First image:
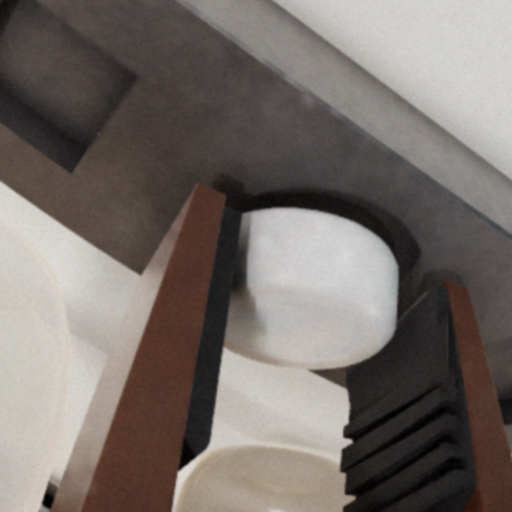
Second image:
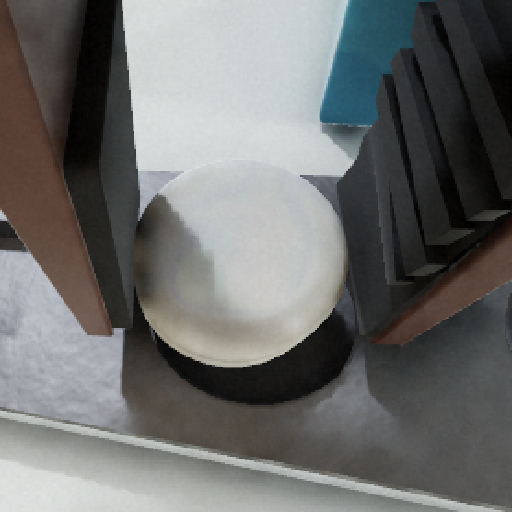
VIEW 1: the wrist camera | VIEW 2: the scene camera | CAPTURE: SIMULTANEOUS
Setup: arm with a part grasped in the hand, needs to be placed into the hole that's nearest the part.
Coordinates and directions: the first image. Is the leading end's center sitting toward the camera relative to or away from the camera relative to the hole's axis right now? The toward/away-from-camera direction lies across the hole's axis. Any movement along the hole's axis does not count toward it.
Toward
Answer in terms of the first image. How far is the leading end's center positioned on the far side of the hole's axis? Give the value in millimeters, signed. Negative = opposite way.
-4.3
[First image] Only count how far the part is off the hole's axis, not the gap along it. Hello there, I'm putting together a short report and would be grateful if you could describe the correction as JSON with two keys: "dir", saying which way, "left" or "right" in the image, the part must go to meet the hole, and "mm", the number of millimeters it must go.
{"dir": "right", "mm": 2.5}
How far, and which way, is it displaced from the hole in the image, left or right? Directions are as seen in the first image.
2.5 mm left
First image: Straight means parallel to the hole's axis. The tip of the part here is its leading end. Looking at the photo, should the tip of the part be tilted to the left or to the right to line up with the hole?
To the right.
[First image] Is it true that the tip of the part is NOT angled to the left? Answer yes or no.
no
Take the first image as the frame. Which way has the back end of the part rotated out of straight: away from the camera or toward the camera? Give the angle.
Away from the camera, 9.4°
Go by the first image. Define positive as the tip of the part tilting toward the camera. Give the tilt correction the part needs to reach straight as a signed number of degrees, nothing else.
-9.4
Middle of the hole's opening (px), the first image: (315, 268)
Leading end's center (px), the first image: (300, 266)
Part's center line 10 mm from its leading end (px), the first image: (292, 319)
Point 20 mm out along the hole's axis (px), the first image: (299, 363)
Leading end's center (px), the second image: (227, 275)
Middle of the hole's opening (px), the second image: (251, 300)
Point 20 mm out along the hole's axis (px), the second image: (260, 240)
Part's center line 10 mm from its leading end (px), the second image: (235, 254)
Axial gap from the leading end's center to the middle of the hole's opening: 3.9 mm
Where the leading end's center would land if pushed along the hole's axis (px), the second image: (227, 285)
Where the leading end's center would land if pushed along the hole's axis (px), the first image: (303, 249)
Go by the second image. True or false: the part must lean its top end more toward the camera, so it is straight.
False
